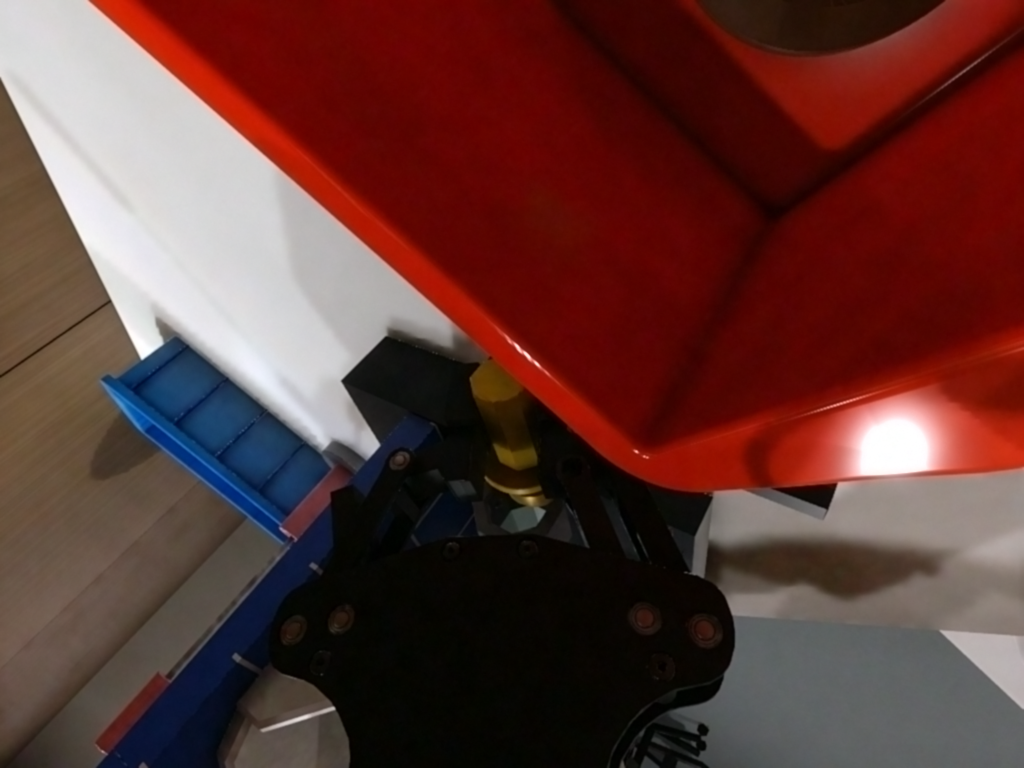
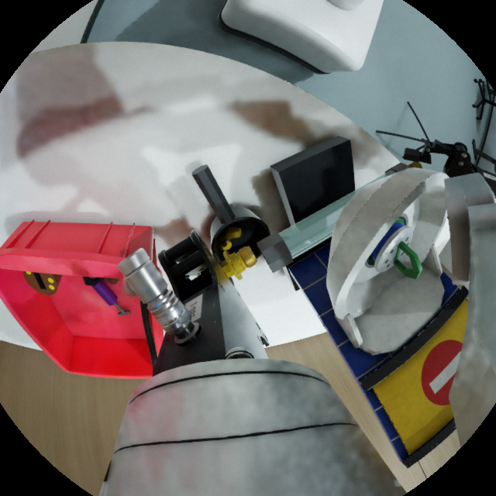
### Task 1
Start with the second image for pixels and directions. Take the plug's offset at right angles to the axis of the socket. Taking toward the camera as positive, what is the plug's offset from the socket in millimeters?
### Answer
1 mm
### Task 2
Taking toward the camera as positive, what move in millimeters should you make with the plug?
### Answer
-1 mm
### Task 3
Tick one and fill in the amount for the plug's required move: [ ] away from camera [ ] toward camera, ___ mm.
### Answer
Away from camera, 1 mm
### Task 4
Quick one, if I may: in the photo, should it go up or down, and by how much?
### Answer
Down, 8 mm
